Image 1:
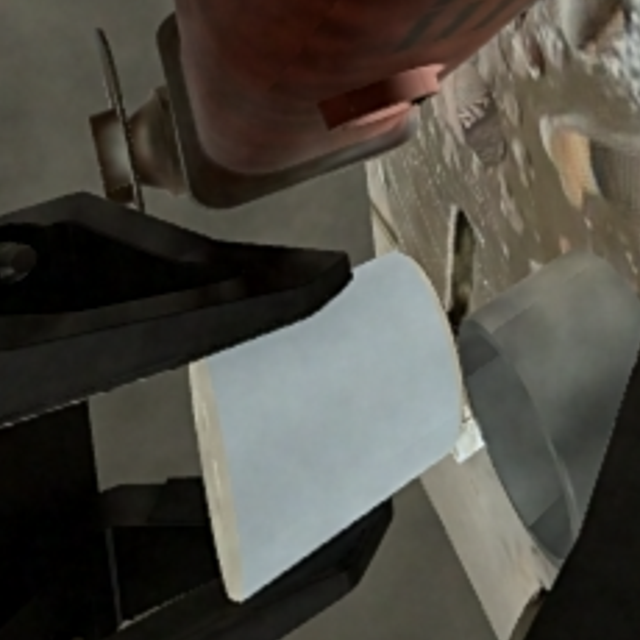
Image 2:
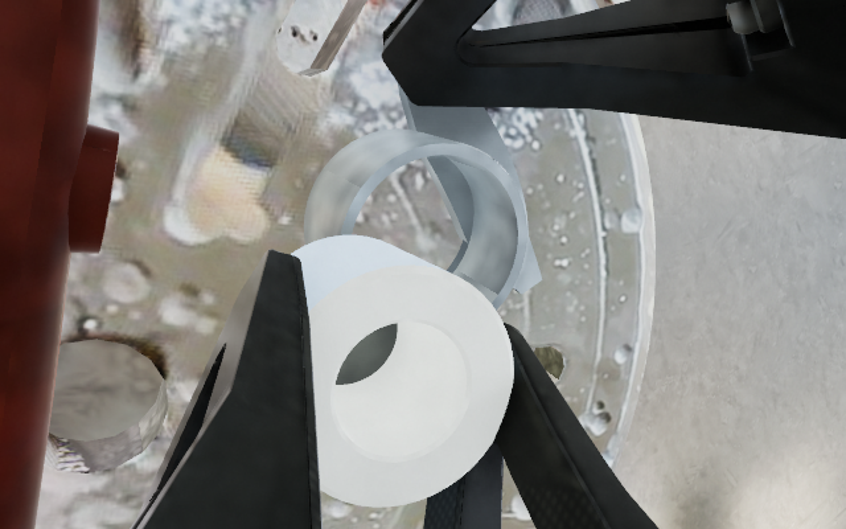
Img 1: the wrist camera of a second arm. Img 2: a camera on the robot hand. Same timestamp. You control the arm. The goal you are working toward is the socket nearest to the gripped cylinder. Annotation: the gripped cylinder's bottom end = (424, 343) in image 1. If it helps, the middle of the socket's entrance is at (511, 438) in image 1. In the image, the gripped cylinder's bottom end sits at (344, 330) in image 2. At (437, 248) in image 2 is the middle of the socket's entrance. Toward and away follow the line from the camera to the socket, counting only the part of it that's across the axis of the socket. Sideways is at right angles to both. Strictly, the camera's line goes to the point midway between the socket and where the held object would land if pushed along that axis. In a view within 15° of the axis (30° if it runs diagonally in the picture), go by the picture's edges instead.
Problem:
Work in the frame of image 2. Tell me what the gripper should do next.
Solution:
Tilt the gripped cylinder's tail end 3° right and 6° down in the image, pivoting on its leading end. Shift the gripped cylinder 20.4 mm right and 11.7 mm up in the image. Then slide it straight in.
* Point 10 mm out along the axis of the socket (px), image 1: (452, 486)
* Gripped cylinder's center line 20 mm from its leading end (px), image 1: (301, 412)
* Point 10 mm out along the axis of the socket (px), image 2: (461, 262)
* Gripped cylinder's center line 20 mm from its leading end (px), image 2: (377, 364)
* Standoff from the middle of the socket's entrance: 4.6 mm
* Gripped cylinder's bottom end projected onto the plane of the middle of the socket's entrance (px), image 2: (336, 321)
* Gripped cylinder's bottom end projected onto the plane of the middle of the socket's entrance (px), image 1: (448, 327)
